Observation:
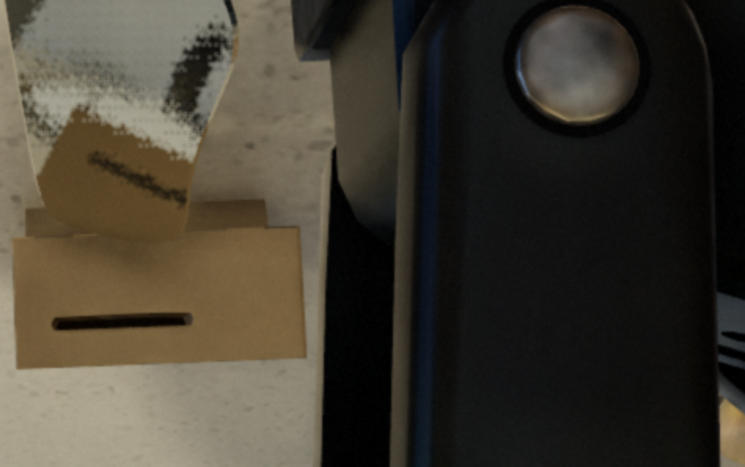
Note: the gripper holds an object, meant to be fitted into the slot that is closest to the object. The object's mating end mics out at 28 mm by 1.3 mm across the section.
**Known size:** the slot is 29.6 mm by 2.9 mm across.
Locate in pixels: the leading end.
(114, 236)

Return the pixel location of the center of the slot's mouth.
(122, 320)

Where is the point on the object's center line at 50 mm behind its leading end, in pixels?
(107, 170)

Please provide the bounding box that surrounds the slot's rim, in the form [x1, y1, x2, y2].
[51, 312, 193, 330]

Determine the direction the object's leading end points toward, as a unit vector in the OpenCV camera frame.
[0.05, 0.20, 0.98]

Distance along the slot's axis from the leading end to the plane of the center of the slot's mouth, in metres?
Hard to tell when looking along the axis: roughly 0.0000 to 0.0270 m. A side view would help.

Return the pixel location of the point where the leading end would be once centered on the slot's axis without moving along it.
(122, 320)

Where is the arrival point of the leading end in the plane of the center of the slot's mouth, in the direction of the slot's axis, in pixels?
(114, 239)

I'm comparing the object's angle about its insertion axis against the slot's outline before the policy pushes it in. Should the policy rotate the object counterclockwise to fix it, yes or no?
Yes.

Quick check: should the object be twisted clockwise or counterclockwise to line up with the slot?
counterclockwise

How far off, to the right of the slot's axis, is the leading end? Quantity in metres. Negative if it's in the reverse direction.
-0.0016

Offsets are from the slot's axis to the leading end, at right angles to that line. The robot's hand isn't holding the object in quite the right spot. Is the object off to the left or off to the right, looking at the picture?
It's off to the left.

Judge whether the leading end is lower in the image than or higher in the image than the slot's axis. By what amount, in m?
higher, 0.0171 m

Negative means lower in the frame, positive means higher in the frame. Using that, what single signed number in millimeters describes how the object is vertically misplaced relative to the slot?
+17.1 mm

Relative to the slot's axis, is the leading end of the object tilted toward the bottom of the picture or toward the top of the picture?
down

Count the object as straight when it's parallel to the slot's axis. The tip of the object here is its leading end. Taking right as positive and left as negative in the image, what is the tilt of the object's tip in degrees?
2°

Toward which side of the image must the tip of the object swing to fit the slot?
Left

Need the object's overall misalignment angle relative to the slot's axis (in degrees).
7 deg
